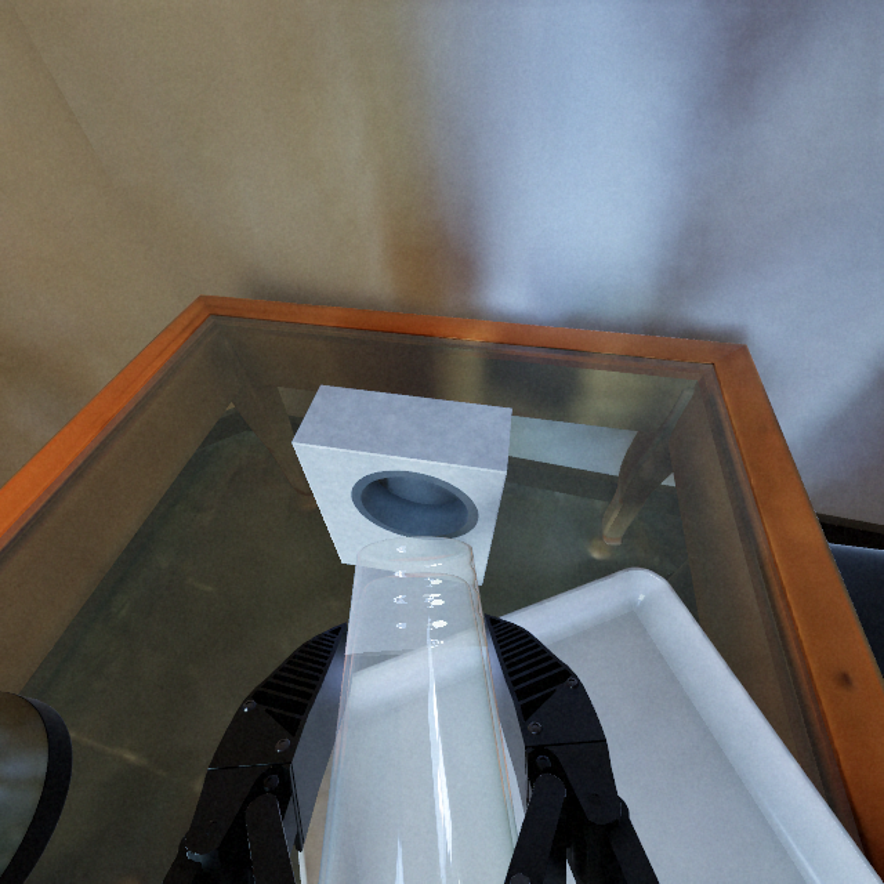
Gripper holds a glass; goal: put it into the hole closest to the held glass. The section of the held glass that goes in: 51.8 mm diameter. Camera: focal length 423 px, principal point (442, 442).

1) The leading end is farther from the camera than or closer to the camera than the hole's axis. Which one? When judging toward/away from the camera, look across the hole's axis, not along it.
Closer
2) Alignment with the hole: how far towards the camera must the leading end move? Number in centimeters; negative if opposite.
-1.4
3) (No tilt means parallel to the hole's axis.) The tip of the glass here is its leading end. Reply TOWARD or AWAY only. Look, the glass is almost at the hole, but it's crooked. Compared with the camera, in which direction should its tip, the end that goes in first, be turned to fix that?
AWAY
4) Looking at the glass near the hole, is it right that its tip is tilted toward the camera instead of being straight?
Yes
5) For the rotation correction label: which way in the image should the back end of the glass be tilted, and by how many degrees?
Left, 14°
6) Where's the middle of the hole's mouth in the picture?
(414, 509)
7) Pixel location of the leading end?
(415, 549)
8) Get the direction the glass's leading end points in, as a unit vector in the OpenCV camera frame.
[-0.05, -0.88, 0.46]
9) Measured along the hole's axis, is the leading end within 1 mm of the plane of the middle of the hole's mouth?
No
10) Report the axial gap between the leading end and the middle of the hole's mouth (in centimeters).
2.7
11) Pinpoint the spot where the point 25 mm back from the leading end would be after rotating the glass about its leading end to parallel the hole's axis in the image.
(402, 608)
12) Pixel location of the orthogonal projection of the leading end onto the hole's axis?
(402, 560)
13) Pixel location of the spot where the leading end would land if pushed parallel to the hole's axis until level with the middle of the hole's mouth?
(426, 497)
